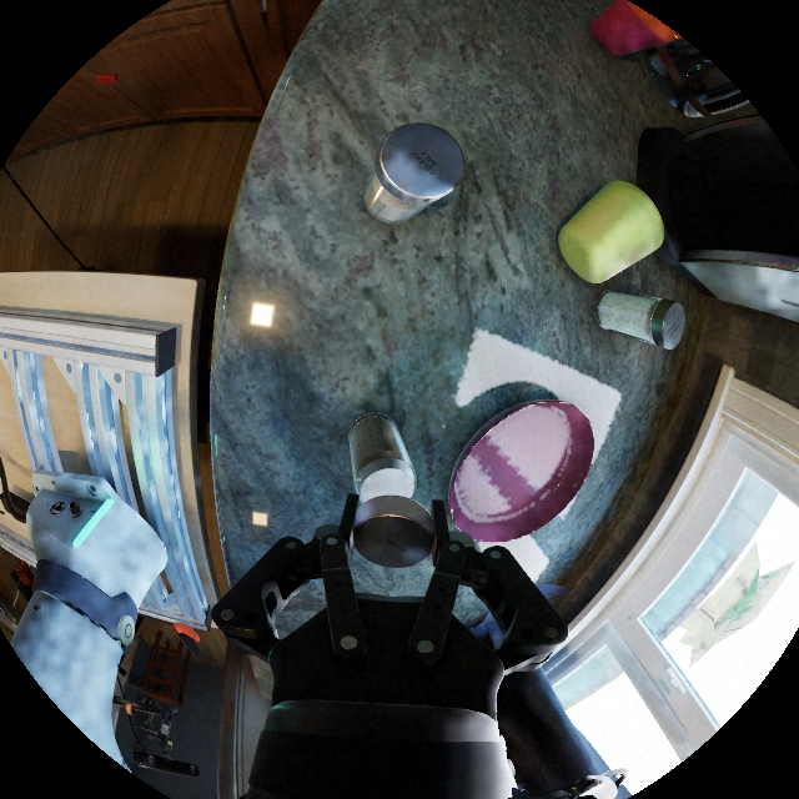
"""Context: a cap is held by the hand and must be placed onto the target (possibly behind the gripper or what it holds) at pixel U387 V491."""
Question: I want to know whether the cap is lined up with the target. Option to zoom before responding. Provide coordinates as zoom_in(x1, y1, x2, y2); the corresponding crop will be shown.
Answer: zoom_in(290, 420, 450, 580)
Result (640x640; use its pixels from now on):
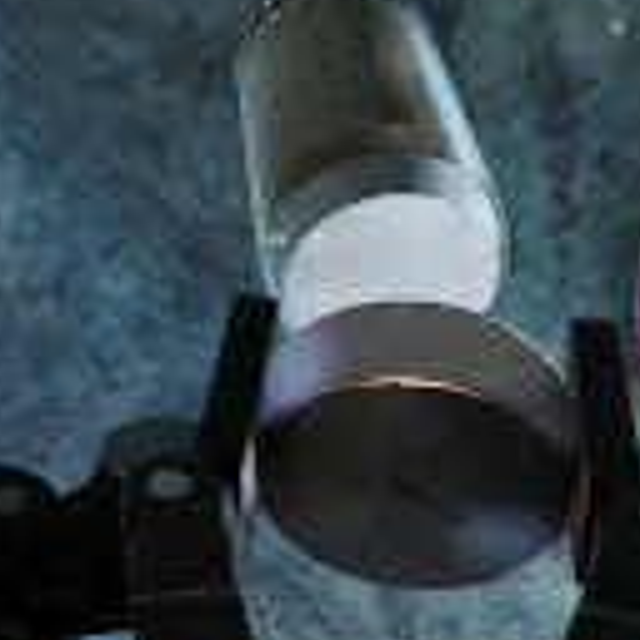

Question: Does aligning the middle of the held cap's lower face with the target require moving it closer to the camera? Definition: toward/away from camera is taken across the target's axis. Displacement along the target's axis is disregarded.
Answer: No

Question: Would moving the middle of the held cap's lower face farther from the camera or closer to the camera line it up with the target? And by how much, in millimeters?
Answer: Farther, 6.5 mm

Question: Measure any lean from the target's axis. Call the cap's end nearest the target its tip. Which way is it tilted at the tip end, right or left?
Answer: right

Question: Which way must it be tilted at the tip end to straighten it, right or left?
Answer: left
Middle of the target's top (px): [393, 287]
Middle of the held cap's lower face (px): [417, 418]
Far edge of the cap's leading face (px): [443, 520]
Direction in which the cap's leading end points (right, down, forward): [0.07, -0.36, 0.93]
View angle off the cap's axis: 44 degrees
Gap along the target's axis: 37.9 mm
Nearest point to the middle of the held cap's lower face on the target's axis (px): [437, 444]
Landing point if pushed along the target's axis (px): [375, 261]
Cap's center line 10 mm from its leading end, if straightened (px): [430, 467]
